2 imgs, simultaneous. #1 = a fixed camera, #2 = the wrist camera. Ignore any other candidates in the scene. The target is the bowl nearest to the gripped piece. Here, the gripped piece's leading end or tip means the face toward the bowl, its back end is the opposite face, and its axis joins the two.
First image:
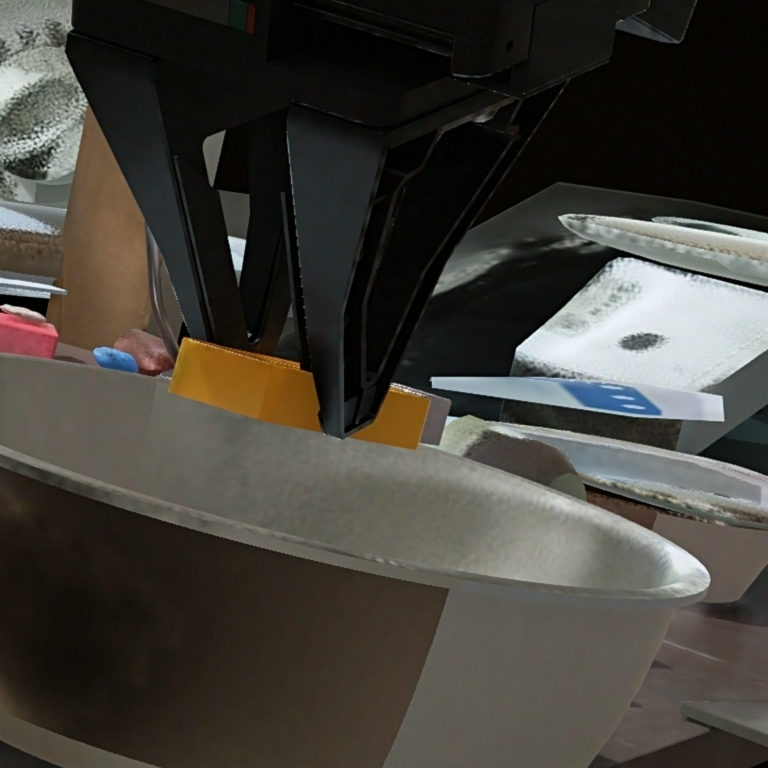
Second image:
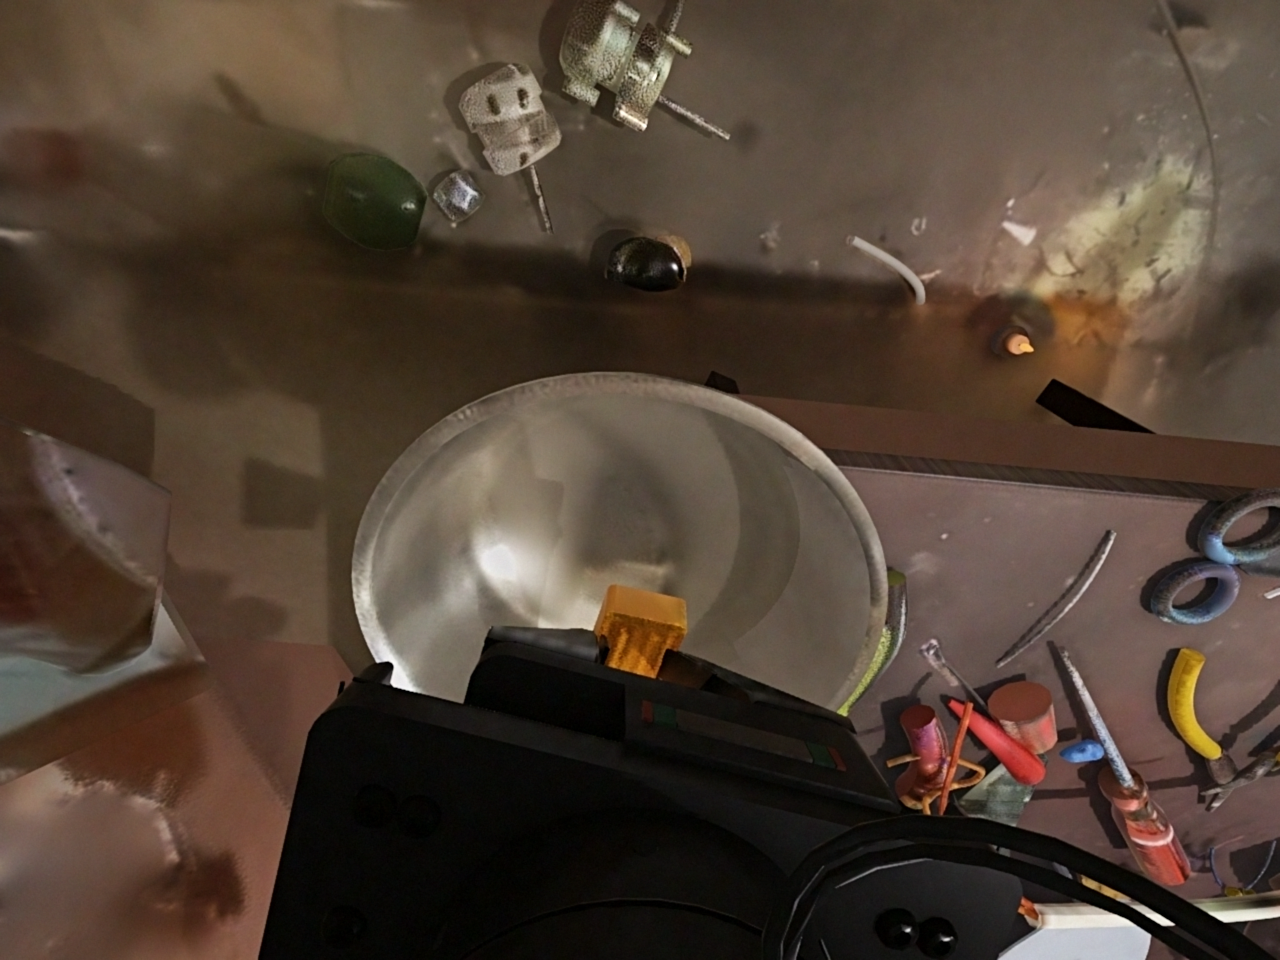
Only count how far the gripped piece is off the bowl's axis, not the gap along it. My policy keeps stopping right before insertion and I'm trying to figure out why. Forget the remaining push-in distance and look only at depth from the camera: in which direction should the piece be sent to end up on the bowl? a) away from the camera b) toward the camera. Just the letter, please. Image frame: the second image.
b

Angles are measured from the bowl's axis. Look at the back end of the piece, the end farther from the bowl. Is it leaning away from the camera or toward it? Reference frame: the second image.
Away

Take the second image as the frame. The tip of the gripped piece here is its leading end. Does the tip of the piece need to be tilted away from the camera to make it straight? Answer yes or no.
yes
